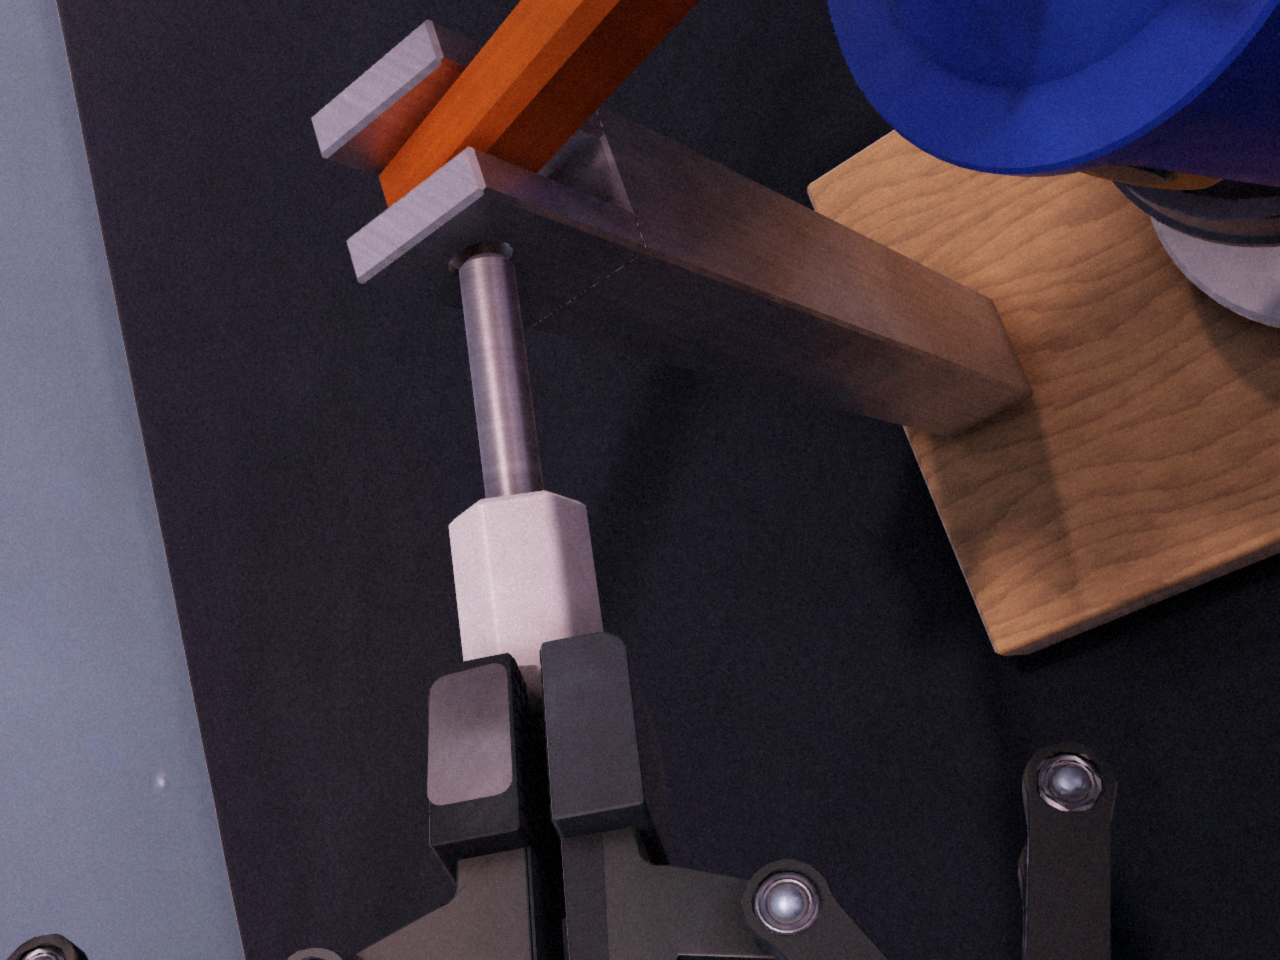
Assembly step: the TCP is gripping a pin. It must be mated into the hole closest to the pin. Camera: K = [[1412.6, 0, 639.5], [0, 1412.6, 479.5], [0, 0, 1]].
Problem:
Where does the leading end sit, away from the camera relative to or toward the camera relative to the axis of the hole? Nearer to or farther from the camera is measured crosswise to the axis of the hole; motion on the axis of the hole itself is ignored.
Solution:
toward
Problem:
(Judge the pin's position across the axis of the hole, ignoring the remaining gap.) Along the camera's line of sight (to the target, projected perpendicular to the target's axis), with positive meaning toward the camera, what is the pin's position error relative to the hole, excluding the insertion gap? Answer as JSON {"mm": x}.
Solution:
{"mm": 5.6}
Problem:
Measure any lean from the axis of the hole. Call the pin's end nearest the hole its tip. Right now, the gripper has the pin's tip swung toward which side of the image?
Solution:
Right
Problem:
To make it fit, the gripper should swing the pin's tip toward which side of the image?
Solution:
Left
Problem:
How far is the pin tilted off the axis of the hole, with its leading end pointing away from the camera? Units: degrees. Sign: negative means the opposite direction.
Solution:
-1
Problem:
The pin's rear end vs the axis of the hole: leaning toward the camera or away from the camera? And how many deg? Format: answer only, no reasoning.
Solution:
1° away
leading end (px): (485, 261)
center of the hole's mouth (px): (480, 257)
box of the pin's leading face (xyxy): [457, 248, 513, 274]
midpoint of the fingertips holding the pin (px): (545, 679)
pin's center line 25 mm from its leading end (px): (513, 481)
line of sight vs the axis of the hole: 62°
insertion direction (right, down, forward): [-0.30, -0.91, 0.30]
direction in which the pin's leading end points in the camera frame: [-0.14, -0.95, 0.29]
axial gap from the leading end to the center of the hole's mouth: 3.6 mm
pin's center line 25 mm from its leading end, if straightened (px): (551, 471)
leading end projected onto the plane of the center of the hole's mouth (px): (476, 233)
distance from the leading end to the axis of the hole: 5.6 mm
